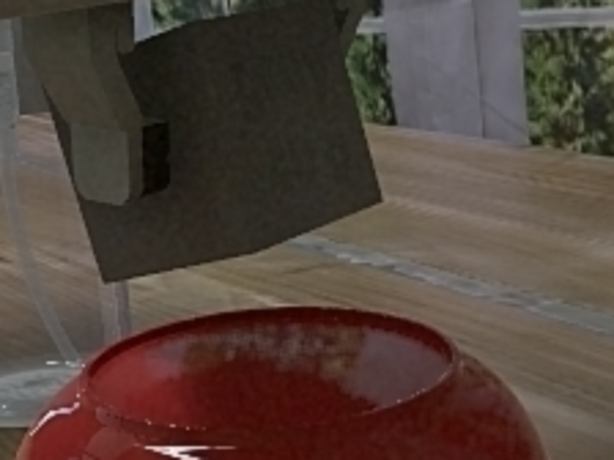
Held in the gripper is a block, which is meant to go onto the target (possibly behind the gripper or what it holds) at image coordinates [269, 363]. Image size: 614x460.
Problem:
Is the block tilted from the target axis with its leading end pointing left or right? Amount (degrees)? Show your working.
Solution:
Leading end at (244, 243)
50 mm back along its center line: (188, 51)
If it were straight, that would be at (229, 43)
The difference has a component of 42.6 px left
At about 4.06 px/mm, that's 42.6 / 4.06 = 10.5 mm
Its upper end leans asin(10.5 / 50) = 12° that way, so its leading end points right
Answer: right, 12 degrees
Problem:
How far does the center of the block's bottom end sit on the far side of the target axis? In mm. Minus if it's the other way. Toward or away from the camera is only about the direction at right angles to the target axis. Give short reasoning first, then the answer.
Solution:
Leading end at (244, 243), target at (269, 363)
Gap along the axis ≈ 23.0 mm
Pushed straight on, it lands at (250, 329)
Its miss has a component of 35.1 px farther from the camera
Scale that way ≈ 1.21 px/mm
Offset = 35.1 / 1.21 = 29.0 mm
Answer: 29.0
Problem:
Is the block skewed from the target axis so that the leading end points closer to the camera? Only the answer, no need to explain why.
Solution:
yes
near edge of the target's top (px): (273, 414)
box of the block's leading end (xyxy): [101, 201, 385, 285]
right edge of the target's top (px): (414, 353)
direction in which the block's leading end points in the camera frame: [0.28, 0.95, 0.15]
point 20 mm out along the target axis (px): (263, 282)
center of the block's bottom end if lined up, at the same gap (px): (262, 270)
